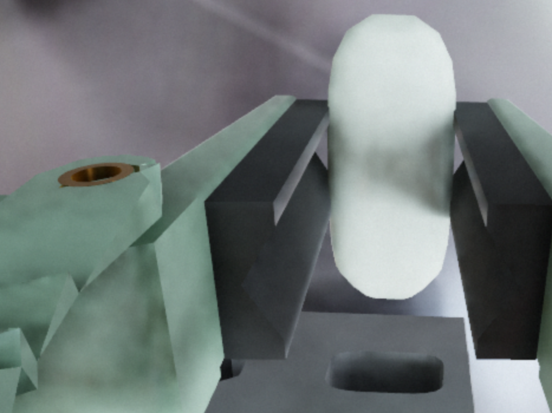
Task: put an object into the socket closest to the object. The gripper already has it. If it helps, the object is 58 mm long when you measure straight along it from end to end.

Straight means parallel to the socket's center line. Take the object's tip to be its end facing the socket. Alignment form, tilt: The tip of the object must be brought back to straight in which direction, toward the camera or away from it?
The tip must be brought back 2° away from the camera.
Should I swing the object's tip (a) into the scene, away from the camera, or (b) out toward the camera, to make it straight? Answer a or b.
a
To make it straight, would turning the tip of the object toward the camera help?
No
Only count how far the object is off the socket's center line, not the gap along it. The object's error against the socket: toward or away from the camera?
Away
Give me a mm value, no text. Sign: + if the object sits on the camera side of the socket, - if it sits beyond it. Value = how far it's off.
-2
